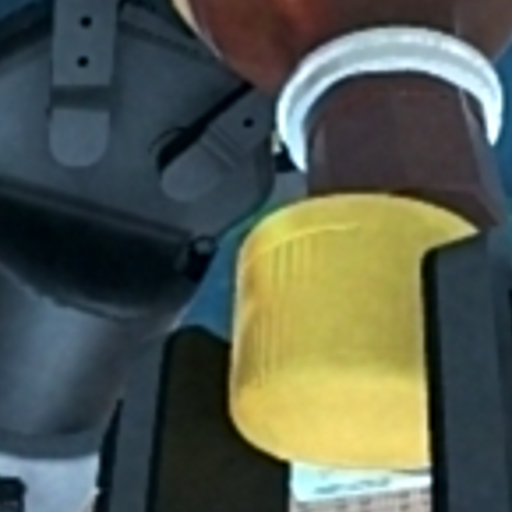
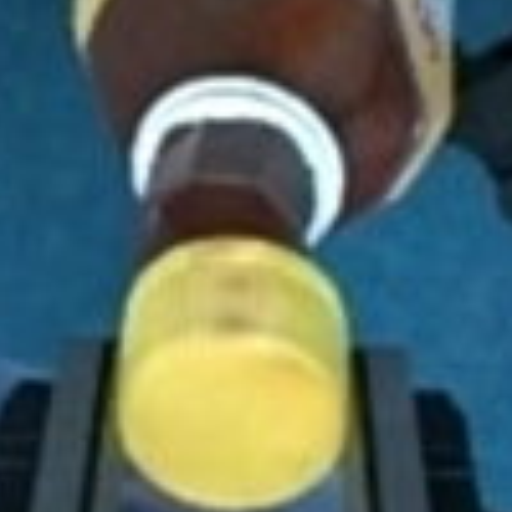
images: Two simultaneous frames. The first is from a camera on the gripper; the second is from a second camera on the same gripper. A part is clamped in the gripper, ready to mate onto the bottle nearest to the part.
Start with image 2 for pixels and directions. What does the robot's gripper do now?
Tilt the part's tail end 5° left and 4° toward the camera, pivoting on its leading end. Shift the part 3.4 mm left and 7.5 mm toward the camera. Then slide it straight on.
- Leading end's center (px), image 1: (369, 267)
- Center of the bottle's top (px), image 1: (412, 238)
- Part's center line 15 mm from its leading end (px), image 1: (370, 387)
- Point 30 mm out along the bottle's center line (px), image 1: (448, 470)
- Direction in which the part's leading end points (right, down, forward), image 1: [0.01, -0.83, 0.56]
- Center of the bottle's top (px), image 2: (220, 248)
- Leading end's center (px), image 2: (232, 329)
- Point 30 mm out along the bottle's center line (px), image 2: (192, 386)
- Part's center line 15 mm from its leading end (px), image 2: (228, 406)
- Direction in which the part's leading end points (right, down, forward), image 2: [0.02, -0.65, 0.76]
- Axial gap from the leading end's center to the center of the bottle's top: 6.9 mm
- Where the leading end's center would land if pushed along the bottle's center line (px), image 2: (237, 300)
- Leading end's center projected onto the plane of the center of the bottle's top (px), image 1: (362, 217)
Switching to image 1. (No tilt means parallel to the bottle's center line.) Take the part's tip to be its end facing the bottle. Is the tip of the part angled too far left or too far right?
Too far right
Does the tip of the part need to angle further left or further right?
Further left
